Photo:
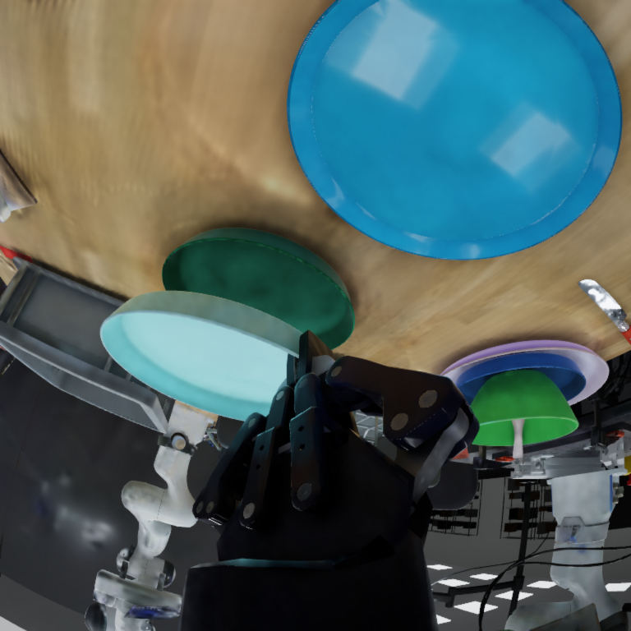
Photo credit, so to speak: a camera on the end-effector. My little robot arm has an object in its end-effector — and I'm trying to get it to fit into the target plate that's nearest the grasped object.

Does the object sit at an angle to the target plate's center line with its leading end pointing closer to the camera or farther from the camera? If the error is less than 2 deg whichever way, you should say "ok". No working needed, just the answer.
Farther
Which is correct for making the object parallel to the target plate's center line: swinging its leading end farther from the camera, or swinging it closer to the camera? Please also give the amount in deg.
Closer, 3 deg
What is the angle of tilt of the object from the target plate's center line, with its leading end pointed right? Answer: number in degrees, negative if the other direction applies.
-1
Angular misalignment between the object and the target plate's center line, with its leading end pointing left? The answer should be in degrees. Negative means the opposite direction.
1
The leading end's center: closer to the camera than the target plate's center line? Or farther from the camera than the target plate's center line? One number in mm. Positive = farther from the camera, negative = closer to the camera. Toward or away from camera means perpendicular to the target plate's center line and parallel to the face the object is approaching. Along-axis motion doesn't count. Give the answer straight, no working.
-27.7
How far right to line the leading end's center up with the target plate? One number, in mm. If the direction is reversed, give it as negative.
10.5
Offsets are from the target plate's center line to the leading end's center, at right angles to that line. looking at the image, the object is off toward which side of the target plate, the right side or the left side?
the left side
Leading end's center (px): (225, 359)
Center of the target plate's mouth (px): (254, 310)
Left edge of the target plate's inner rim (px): (163, 279)
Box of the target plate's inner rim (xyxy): [163, 240, 351, 354]
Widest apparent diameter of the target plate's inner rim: 197 px
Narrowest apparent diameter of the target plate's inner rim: 100 px
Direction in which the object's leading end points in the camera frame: [0.15, -0.82, 0.55]
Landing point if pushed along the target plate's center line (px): (248, 291)
